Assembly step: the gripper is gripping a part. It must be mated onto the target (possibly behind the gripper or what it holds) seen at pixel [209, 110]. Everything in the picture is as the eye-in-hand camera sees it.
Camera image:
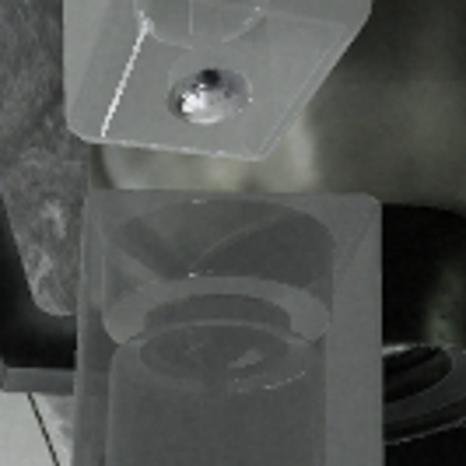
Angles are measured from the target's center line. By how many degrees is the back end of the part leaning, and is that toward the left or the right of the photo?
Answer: 4°, toward the left.

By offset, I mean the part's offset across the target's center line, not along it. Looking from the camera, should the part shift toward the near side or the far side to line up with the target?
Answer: Far side

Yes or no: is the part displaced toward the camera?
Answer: Yes
